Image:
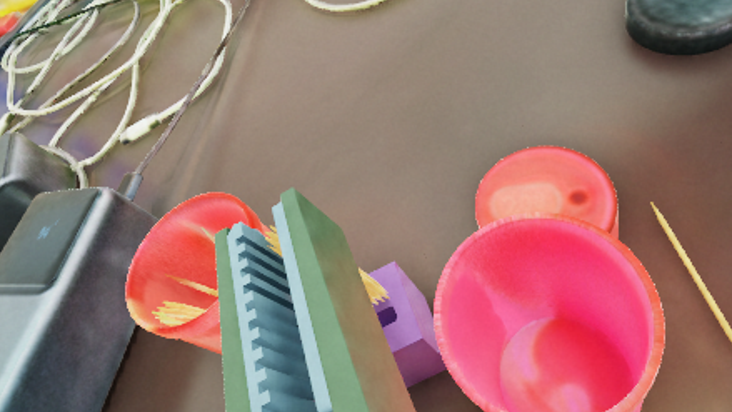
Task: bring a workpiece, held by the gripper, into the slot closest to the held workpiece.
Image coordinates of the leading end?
x=378, y=301

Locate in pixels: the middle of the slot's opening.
x=380, y=319

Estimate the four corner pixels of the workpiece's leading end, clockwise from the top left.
x=366, y=304, x=388, y=292, x=391, y=299, x=368, y=311

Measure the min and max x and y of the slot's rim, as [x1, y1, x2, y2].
[362, 304, 398, 334]

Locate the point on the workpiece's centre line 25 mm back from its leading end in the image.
x=343, y=277

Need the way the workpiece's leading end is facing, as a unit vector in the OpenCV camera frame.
[0.41, 0.52, 0.75]

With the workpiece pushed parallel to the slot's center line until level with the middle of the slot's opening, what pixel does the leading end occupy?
x=381, y=305

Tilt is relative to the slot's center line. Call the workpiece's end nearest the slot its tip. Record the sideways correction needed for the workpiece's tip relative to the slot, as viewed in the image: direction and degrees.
Left, 3°

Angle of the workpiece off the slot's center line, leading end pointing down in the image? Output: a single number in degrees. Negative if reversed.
-2

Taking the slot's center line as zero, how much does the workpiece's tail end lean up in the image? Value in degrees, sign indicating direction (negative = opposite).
-2

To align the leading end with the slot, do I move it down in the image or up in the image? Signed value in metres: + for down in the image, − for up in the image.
0.0048
